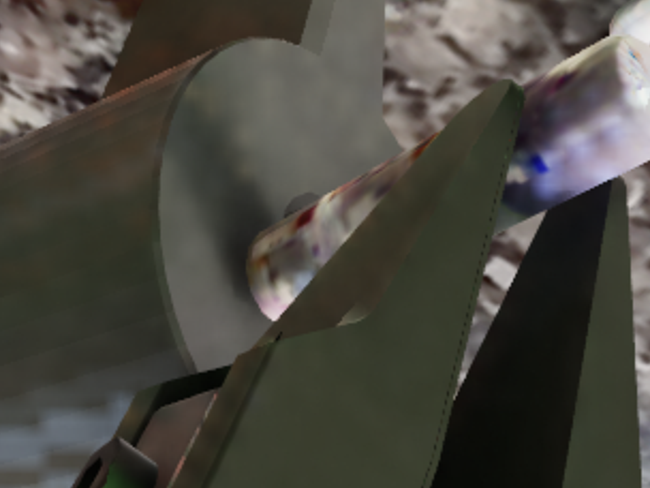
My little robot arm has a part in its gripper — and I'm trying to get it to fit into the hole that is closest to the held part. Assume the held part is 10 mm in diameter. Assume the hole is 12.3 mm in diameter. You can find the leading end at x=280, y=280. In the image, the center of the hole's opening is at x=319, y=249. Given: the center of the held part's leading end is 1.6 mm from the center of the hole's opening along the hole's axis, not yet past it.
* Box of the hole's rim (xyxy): [280, 192, 356, 309]
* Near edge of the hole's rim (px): x=284, y=260
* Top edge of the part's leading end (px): x=262, y=231
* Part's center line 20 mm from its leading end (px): x=427, y=203
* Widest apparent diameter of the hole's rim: 120 px
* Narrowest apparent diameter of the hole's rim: 69 px
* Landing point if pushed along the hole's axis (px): x=268, y=284
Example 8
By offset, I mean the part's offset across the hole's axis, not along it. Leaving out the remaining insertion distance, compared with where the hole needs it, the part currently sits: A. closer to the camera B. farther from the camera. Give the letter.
A
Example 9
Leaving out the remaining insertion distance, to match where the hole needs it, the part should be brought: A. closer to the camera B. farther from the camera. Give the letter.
B
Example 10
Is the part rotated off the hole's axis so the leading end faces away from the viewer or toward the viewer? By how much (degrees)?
Away, 6°
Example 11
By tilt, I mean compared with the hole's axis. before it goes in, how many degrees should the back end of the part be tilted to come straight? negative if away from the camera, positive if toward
-6°
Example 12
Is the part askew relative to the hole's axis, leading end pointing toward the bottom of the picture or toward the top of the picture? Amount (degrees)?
Down, 7°
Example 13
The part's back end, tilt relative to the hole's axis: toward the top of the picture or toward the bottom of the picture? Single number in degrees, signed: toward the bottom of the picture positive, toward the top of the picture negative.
-7
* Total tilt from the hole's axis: 9°
